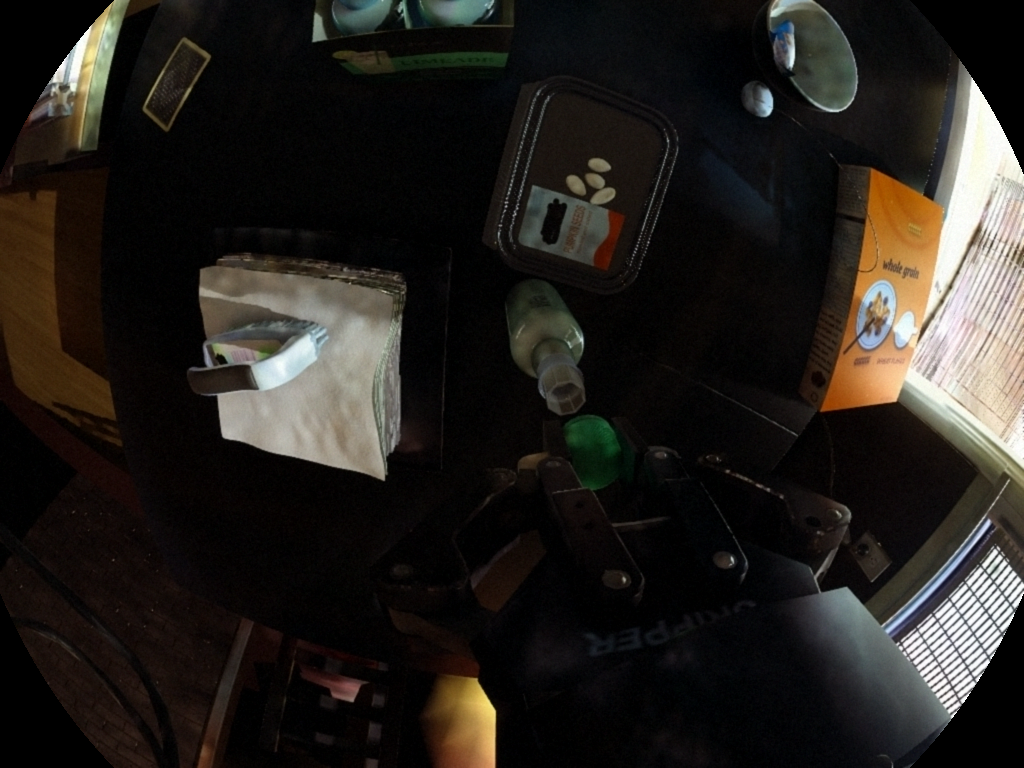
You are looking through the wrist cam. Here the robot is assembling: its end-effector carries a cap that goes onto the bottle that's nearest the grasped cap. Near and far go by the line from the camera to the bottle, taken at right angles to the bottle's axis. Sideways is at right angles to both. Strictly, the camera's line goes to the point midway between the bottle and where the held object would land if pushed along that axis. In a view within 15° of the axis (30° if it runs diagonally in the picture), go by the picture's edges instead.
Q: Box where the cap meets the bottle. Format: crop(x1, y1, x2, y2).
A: crop(530, 330, 670, 470)
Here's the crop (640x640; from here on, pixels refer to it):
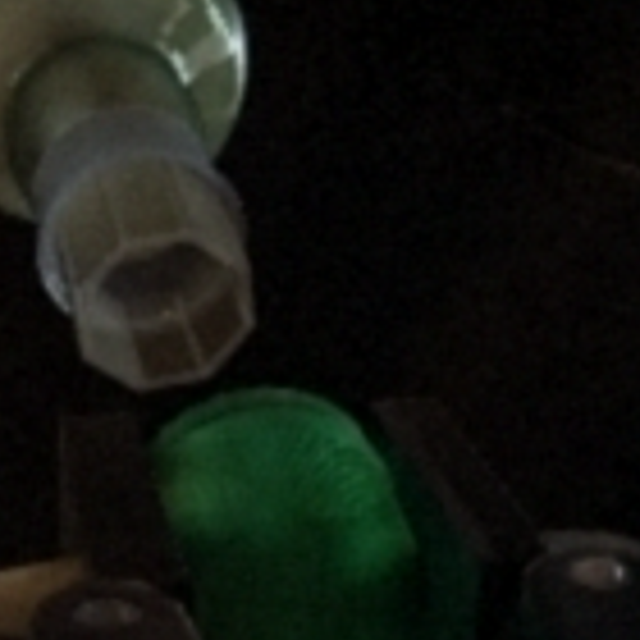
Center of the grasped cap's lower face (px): [251, 497]
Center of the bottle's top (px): [165, 311]
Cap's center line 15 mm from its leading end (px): [282, 590]
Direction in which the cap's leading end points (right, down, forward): [-0.02, -0.44, 0.90]
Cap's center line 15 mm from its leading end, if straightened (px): [286, 596]
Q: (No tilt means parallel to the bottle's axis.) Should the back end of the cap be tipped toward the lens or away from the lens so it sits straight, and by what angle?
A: Away from the lens, 3°
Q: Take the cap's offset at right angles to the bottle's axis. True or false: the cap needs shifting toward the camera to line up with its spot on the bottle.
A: True
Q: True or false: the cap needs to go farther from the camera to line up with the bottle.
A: False
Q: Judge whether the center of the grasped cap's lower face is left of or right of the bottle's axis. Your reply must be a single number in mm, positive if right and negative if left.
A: 2.0
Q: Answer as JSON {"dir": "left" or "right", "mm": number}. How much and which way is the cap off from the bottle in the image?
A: {"dir": "right", "mm": 2.0}
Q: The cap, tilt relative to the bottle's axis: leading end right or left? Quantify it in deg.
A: 1 degree right
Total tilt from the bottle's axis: 3 degrees
